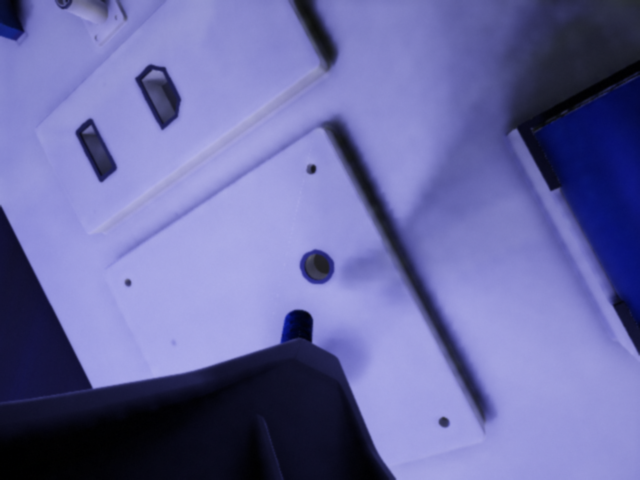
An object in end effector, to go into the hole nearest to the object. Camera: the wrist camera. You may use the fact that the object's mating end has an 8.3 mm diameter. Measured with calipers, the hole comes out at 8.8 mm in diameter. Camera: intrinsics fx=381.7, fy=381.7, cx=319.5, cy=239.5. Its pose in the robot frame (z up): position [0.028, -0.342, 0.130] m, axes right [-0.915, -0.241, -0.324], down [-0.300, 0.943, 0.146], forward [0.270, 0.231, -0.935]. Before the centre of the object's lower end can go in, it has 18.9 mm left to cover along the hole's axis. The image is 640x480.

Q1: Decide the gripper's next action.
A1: Tilt the object's tail end 17° to the left and 14° toward the top of the picture, pivoting on its leading end. Move the object 1 mm to the left and 12 mm toward the top of the picture. Then guide it straight in.
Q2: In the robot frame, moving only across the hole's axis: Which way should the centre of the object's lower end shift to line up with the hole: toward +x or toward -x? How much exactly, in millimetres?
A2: +x, 4 mm
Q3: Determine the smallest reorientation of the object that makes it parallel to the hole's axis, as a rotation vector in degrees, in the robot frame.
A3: [9, 20, 0]
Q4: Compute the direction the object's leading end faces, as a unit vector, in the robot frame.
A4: [0.34, -0.15, -0.93]
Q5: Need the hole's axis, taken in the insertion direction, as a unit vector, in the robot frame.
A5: [0.00, 0.00, -1.00]
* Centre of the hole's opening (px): (316, 267)
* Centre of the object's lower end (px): (298, 320)
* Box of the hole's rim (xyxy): [304, 254, 329, 280]
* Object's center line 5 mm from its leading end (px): (297, 331)
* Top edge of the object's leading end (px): (298, 308)
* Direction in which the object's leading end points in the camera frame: [0.03, -0.38, 0.92]
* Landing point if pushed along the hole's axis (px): (320, 301)
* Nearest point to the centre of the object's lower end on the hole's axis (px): (294, 281)
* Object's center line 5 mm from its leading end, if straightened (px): (292, 327)
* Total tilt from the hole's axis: 22°
